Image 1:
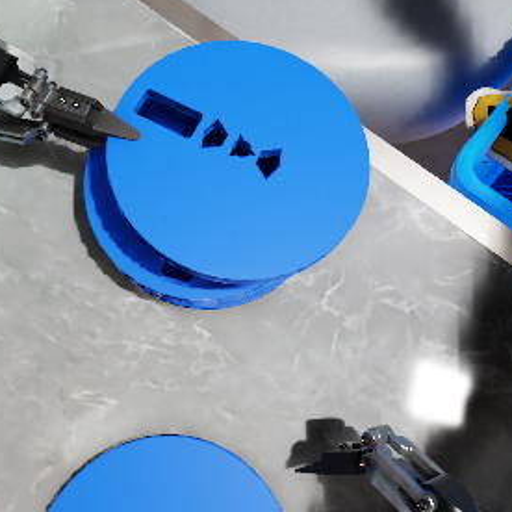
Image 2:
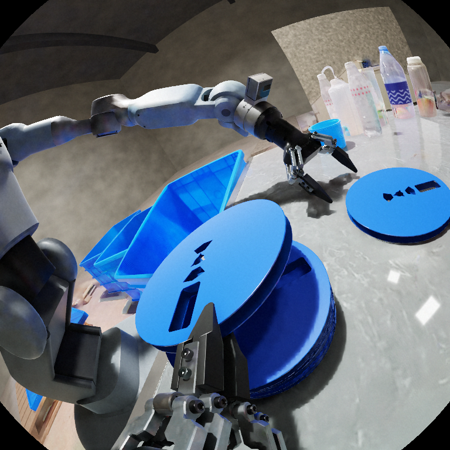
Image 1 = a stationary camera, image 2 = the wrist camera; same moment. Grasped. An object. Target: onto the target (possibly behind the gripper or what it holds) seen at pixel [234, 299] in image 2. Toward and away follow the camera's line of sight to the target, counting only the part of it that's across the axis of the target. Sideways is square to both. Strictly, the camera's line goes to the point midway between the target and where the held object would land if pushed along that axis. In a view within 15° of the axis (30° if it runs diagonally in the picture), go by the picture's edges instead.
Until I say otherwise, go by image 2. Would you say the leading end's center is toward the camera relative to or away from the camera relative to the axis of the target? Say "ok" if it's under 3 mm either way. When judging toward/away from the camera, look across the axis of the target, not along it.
Away

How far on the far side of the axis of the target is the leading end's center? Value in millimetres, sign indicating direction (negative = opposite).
25

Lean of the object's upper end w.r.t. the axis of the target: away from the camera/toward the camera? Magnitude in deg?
Away, 7.0°

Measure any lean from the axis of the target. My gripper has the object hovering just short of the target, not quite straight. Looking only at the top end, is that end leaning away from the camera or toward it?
Away from the camera.
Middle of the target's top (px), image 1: (205,176)
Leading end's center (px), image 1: (239,155)
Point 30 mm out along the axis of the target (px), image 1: (203,163)
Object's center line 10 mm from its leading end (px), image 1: (241,149)
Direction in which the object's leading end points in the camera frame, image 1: [-0.13, 0.44, 0.89]
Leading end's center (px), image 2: (206,267)
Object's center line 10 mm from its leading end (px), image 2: (199,261)
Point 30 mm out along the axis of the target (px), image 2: (219,281)
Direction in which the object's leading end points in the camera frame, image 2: [0.59, 0.73, 0.34]
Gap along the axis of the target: 33 mm
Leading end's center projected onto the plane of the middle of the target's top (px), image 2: (222,287)
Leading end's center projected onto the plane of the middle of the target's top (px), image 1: (238,171)
